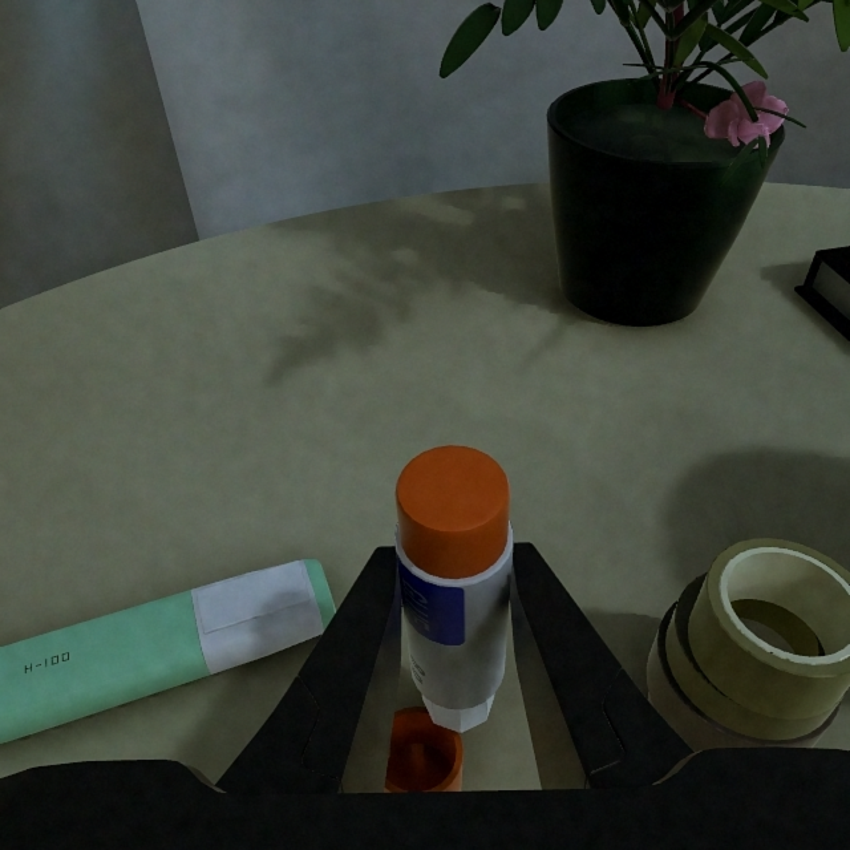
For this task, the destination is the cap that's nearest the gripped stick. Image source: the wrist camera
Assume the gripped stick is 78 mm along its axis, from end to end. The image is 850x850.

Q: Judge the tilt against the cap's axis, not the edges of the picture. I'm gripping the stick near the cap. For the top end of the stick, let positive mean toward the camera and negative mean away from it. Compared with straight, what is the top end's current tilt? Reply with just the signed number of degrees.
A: 3
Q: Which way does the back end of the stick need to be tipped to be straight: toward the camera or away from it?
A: The back end needs to be tipped away from the camera.
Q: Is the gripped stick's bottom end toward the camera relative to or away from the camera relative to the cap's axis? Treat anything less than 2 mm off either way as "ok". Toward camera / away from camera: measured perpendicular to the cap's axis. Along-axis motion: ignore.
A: Away
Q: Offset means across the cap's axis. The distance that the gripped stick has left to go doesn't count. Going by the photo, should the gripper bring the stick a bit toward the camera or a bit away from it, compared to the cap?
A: A bit toward the camera, 10 mm.
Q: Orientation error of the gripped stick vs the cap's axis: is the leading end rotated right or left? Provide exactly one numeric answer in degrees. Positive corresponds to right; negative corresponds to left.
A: 2
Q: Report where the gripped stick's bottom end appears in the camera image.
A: (458, 696)
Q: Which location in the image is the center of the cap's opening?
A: (416, 750)
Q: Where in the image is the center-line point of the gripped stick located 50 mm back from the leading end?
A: (455, 580)
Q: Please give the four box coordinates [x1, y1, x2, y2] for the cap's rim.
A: [376, 712, 456, 792]
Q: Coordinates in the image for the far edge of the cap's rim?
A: (417, 712)
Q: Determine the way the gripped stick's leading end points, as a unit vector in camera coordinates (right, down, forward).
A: [0.04, 0.69, 0.72]
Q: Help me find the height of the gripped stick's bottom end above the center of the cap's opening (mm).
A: 6 mm
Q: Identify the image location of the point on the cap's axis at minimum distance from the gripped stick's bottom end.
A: (415, 739)
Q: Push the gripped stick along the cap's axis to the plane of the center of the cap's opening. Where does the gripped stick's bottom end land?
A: (458, 708)
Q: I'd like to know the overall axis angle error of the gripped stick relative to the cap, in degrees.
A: 4°
